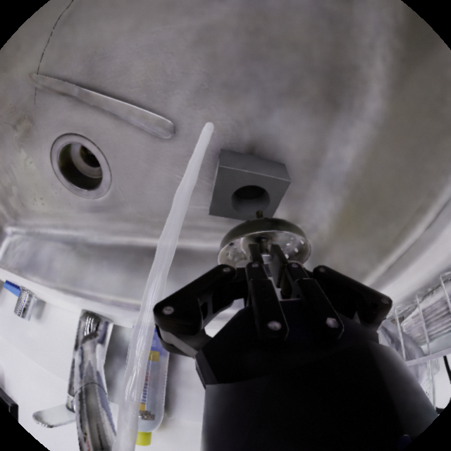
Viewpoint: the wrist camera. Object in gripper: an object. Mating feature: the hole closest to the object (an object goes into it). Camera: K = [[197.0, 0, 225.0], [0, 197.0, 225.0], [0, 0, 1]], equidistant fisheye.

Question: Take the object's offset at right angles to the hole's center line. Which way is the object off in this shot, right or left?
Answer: It's off to the right.
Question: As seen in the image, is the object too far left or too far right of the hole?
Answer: Too far right
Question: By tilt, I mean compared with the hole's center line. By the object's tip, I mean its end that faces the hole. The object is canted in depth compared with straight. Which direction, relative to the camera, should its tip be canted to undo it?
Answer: Away from the camera
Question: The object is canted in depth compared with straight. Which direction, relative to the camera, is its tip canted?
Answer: Toward the camera
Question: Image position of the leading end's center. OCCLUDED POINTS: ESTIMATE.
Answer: (259, 212)
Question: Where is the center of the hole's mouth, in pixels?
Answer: (250, 201)
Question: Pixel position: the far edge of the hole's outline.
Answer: (252, 214)
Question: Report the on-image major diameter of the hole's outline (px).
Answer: 40 px
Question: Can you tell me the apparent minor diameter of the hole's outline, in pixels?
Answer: 30 px
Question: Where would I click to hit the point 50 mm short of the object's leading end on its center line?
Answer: (264, 257)
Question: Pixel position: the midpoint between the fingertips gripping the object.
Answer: (263, 254)
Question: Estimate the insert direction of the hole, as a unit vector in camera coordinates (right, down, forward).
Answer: [0.03, -0.75, 0.66]
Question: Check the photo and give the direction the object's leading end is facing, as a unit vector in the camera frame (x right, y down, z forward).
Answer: [0.01, -0.79, 0.61]
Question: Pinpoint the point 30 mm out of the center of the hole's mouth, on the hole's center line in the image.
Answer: (252, 222)
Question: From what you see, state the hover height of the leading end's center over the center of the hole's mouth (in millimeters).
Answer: 18.2 mm
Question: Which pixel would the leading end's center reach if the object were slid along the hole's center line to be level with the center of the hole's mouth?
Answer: (257, 199)
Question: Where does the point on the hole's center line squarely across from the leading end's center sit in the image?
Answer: (251, 213)
